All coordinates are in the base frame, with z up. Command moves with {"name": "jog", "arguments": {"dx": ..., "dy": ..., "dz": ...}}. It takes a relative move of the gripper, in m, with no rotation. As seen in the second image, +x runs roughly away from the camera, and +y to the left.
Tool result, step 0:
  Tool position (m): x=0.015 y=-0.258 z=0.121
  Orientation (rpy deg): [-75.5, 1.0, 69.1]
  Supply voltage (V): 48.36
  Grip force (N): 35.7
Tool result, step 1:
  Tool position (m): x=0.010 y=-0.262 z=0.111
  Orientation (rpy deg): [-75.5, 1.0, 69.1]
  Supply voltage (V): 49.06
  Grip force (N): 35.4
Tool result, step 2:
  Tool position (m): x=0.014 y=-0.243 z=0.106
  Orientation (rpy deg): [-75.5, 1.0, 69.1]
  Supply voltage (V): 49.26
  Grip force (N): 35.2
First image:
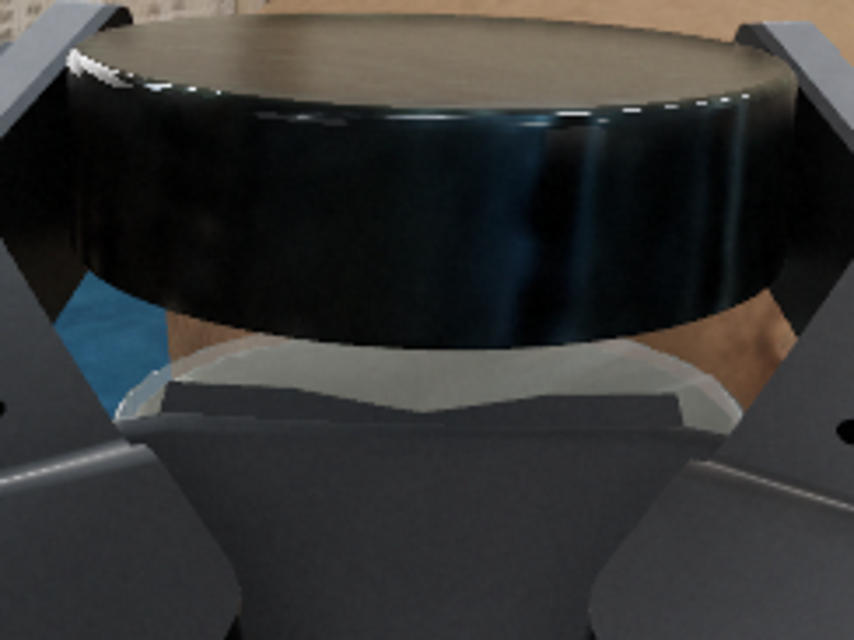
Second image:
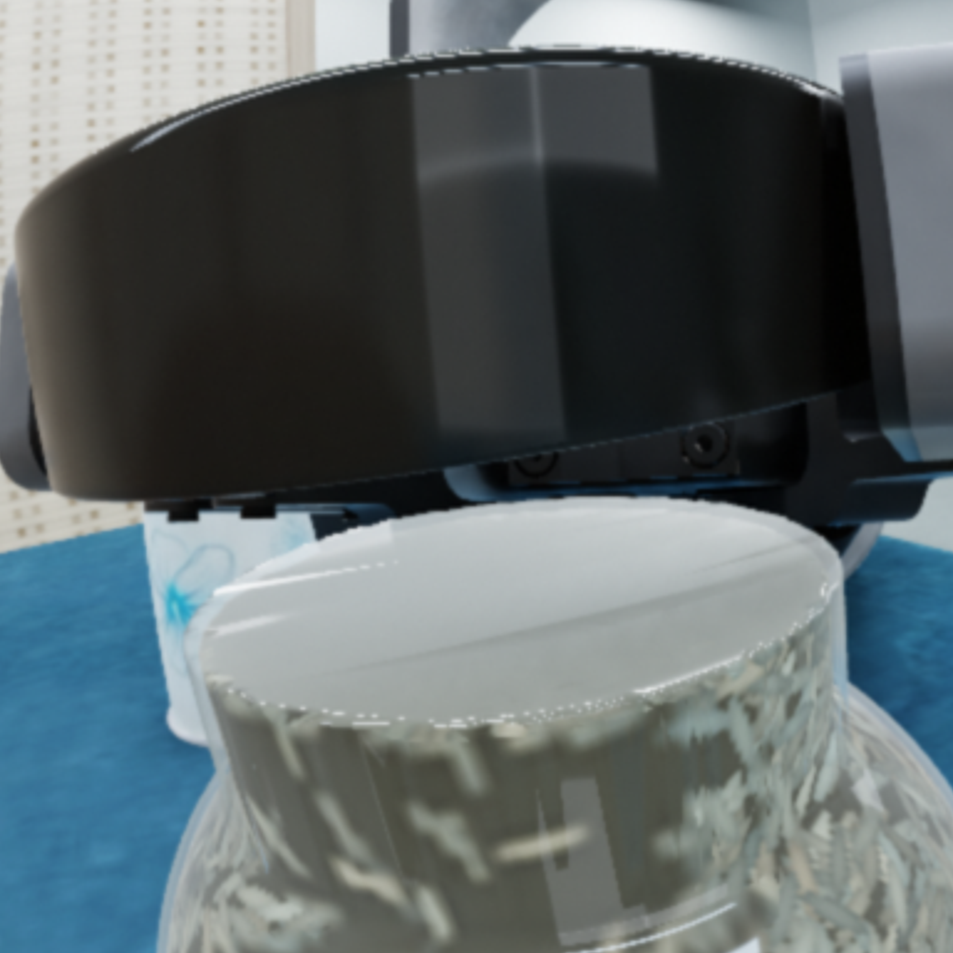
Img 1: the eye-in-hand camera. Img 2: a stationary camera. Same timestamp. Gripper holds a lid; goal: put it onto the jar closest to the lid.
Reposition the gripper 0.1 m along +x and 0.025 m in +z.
{"name": "jog", "arguments": {"dx": 0.100, "dy": 0.000, "dz": 0.025}}

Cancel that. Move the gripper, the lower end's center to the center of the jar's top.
{"name": "jog", "arguments": {"dx": 0.004, "dy": -0.001, "dz": -0.016}}
